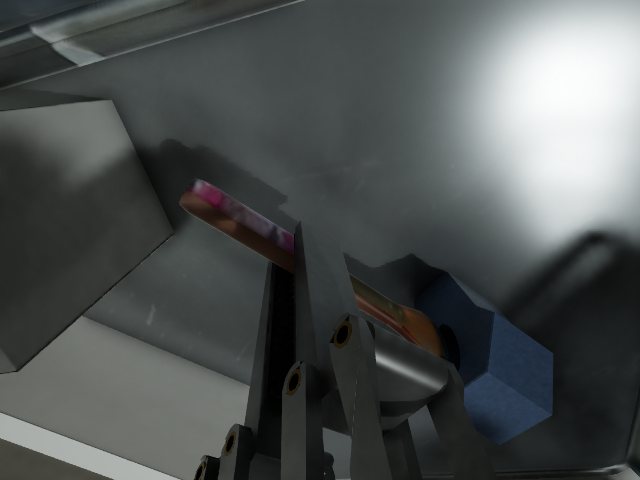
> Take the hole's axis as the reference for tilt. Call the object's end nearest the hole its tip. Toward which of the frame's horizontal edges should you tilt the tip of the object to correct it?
Toward the bottom edge

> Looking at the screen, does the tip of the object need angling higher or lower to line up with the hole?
Lower

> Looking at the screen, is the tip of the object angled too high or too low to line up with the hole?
Too high

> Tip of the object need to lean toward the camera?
Yes

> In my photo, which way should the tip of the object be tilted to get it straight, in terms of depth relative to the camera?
Toward the camera
